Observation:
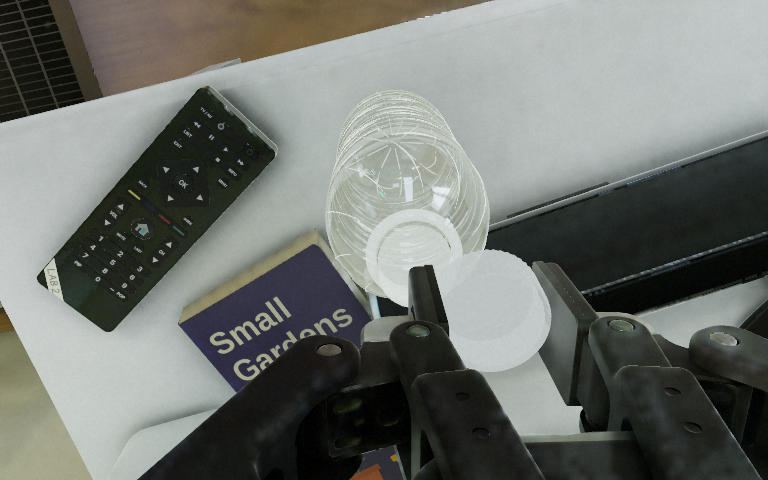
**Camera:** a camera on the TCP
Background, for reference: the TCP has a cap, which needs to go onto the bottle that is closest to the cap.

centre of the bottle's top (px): [417, 273]
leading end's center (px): [484, 299]
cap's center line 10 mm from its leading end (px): [491, 318]
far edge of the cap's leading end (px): [496, 344]
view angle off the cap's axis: 30 deg
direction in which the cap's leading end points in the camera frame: [-0.02, -0.38, 0.92]
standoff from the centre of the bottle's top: 27 mm
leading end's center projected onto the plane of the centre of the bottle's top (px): [469, 259]
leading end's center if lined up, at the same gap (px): [424, 315]
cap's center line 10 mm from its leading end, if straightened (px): [491, 317]
